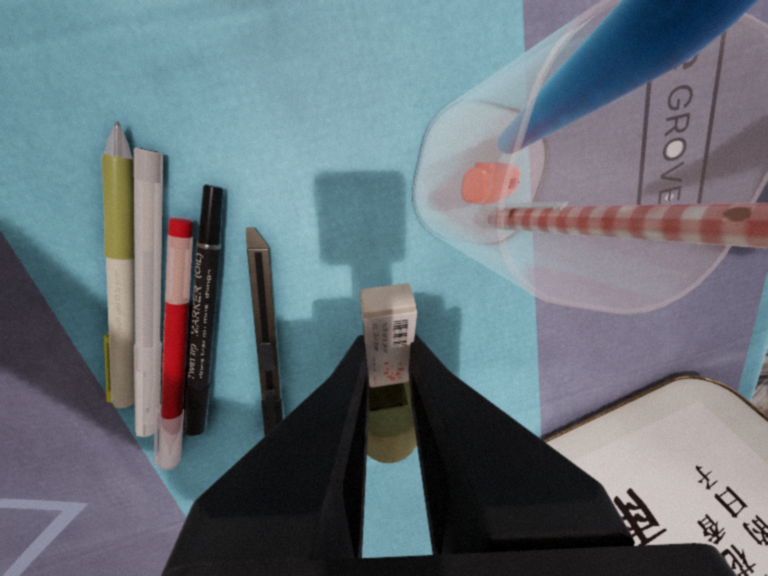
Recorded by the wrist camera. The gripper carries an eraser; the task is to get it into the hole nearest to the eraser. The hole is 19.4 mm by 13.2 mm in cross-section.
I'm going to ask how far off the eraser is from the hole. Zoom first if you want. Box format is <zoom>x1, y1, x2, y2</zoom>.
<zoom>300, 280, 490, 470</zoom>
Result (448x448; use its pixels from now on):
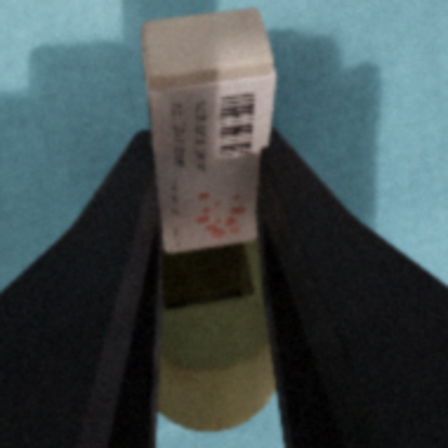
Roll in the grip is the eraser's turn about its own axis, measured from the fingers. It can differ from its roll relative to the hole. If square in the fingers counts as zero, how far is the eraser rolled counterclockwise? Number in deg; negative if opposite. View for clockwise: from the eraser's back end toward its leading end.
+7.0
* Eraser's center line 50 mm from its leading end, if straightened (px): (197, 43)
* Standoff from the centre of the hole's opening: 0.027 m
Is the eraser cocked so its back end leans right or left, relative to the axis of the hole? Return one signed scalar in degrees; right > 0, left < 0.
+1.3
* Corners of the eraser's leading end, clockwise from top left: (160, 206), (245, 193), (256, 242), (167, 256)
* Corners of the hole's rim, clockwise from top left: (152, 248), (242, 233), (255, 294), (160, 311)
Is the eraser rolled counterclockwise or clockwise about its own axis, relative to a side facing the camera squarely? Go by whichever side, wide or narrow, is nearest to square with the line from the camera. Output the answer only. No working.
Counterclockwise
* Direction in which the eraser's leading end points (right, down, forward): [0.01, 0.66, 0.75]
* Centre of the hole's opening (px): (202, 270)
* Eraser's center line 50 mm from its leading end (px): (206, 43)
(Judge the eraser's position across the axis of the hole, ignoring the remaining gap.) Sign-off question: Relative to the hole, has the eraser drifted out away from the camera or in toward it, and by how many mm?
In toward the camera, 3 mm
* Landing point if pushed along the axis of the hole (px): (210, 284)
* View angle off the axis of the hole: 22.8°
